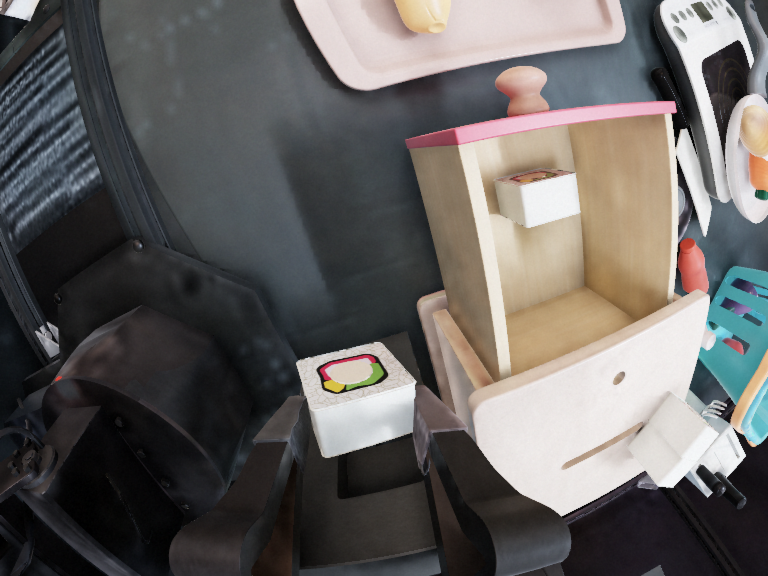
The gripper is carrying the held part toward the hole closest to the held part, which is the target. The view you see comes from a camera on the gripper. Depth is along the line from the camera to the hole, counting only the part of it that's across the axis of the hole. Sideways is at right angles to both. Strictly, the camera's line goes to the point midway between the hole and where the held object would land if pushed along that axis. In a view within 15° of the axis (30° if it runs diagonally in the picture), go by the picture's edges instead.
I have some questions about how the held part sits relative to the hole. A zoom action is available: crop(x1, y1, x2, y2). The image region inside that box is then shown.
crop(280, 360, 490, 570)
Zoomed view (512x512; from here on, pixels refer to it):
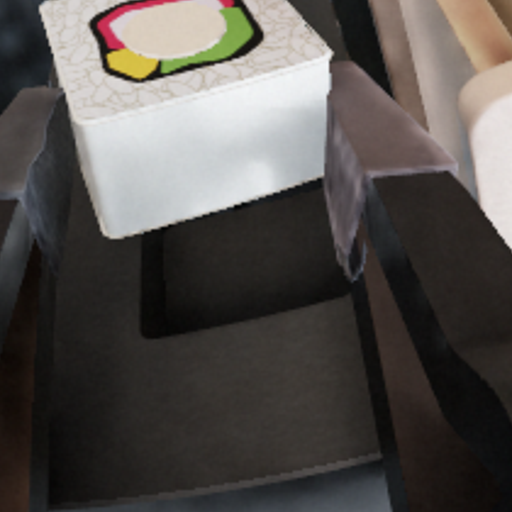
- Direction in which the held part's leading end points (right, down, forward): [0.08, 0.95, 0.30]
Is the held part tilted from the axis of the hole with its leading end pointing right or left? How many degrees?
Left, 13°
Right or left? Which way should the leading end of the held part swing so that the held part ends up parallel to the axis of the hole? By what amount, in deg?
Right, 13°
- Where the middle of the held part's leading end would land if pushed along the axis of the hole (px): (238, 237)
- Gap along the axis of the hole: 27.4 mm
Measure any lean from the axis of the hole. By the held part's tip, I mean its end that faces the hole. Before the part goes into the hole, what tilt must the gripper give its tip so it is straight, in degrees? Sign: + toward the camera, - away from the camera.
-2°
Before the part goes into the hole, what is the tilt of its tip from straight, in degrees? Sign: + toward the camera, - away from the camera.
+2°
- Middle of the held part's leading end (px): (190, 139)
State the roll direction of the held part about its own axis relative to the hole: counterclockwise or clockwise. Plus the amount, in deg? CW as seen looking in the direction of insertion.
Counterclockwise, 17°
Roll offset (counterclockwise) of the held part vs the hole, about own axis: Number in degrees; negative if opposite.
17
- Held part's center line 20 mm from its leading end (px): (175, 38)
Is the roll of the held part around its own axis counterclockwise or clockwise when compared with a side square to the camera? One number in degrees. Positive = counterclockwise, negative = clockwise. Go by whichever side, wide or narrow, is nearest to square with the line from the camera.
12
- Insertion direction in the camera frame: [0.28, 0.88, 0.39]
